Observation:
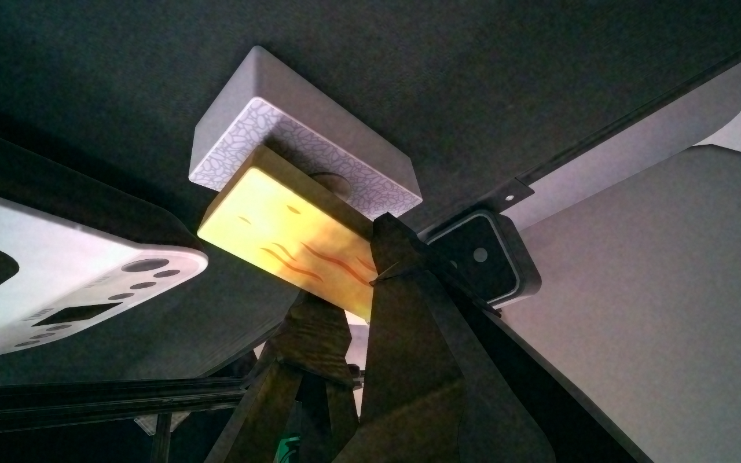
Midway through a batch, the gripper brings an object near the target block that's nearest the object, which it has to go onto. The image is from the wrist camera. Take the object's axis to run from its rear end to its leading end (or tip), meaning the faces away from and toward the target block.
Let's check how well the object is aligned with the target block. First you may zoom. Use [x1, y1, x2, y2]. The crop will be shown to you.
[150, 40, 490, 380]
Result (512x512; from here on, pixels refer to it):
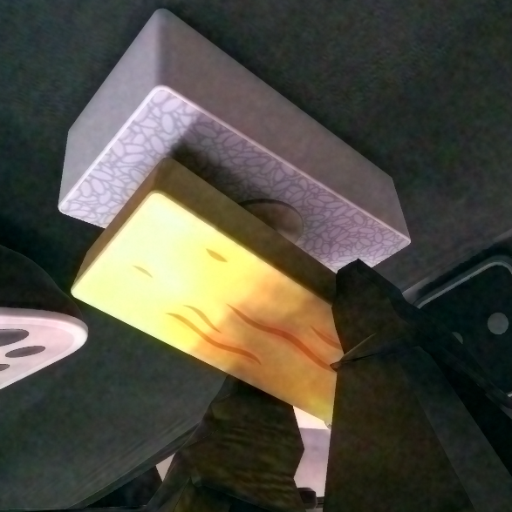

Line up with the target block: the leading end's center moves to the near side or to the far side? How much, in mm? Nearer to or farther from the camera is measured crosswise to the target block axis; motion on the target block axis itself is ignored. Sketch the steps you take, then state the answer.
Leading end at (300, 315), target block at (260, 232)
Gap along the axis ≈ 21.2 mm
Pushed straight on, it lands at (287, 229)
Its miss has a component of 0.7 px to the far side
Scale that way ≈ 2.83 px/mm
Offset = 0.7 / 2.83 = 0.2 mm
So: Near side, 0.2 mm

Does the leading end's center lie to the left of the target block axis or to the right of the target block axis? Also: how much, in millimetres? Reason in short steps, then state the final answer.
Leading end at (300, 315), target block at (260, 232)
Gap along the axis ≈ 21.2 mm
Pushed straight on, it lands at (287, 229)
Its miss has a component of 27.2 px right
Scale that way ≈ 4.65 px/mm
Offset = 27.2 / 4.65 = 5.8 mm
So: Right, 5.8 mm

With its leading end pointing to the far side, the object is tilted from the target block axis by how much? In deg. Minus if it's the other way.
18

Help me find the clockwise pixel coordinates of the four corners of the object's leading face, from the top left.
(167, 149), (465, 362), (380, 414), (84, 253)

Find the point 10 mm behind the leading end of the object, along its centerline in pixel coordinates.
(301, 353)

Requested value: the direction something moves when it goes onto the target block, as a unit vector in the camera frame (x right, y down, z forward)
[-0.17, -0.85, 0.50]

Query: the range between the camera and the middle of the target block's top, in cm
10.9 cm
